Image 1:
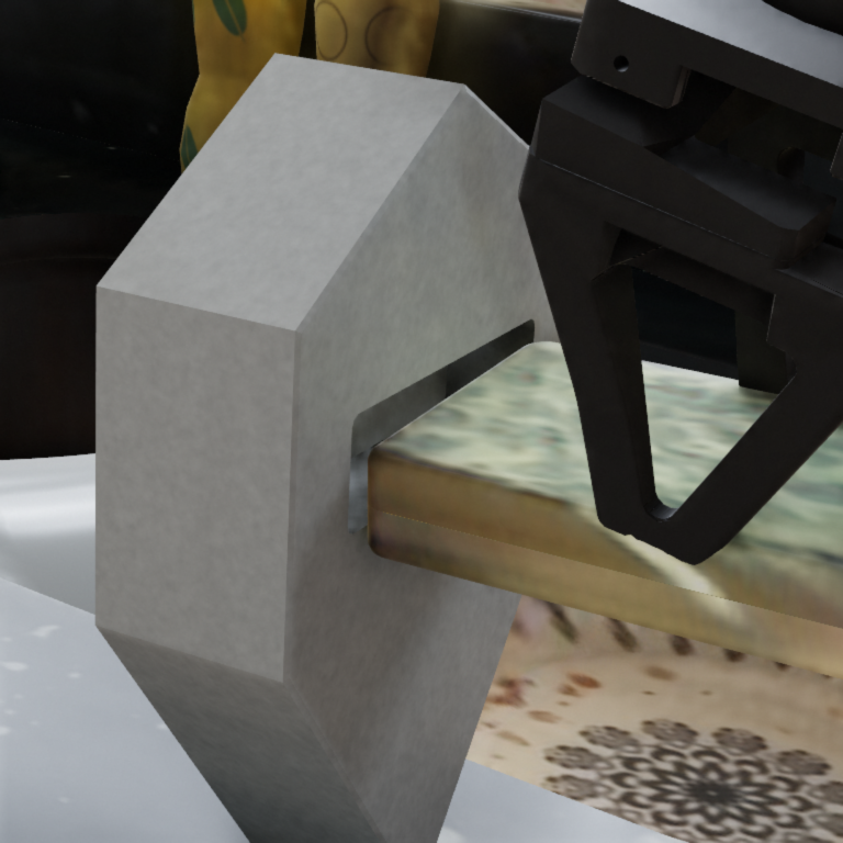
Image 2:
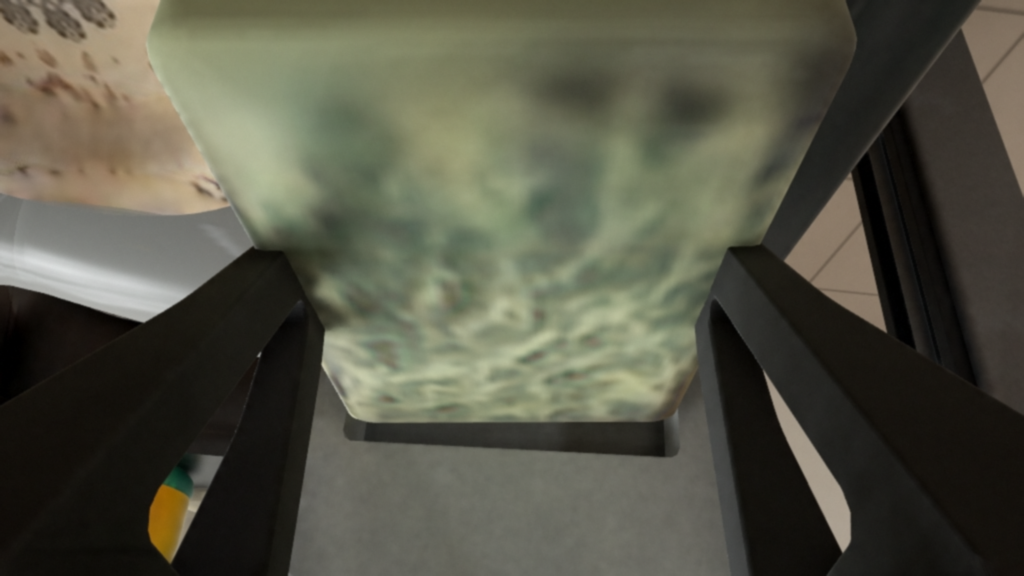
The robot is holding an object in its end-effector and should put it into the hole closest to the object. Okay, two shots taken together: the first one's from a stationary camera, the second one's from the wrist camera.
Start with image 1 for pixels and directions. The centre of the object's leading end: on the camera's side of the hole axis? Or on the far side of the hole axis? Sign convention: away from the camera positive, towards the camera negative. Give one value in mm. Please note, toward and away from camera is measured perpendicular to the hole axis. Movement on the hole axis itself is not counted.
2
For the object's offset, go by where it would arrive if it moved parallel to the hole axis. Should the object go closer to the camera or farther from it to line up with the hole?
Closer
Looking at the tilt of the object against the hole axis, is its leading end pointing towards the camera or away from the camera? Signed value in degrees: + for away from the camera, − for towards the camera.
1
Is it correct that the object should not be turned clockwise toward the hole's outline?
No
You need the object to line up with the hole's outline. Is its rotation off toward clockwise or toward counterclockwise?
It's off toward counterclockwise.
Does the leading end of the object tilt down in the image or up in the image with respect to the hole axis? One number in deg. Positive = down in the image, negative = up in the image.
0
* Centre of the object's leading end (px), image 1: (450, 438)
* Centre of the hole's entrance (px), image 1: (447, 420)
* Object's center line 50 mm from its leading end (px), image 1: (684, 493)
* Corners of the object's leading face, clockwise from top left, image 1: (361, 451), (530, 338), (527, 427), (361, 549)
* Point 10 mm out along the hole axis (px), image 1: (492, 431)
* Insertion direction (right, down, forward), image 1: [-0.88, -0.21, 0.44]
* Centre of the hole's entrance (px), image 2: (512, 398)
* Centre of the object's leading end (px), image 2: (512, 382)
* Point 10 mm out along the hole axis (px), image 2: (511, 381)
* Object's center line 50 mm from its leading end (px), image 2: (508, 269)
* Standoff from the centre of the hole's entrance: 1 mm
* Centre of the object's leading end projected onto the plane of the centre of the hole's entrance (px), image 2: (512, 384)
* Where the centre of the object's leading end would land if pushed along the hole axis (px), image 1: (446, 437)
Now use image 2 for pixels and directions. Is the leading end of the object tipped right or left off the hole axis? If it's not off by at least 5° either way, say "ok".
ok
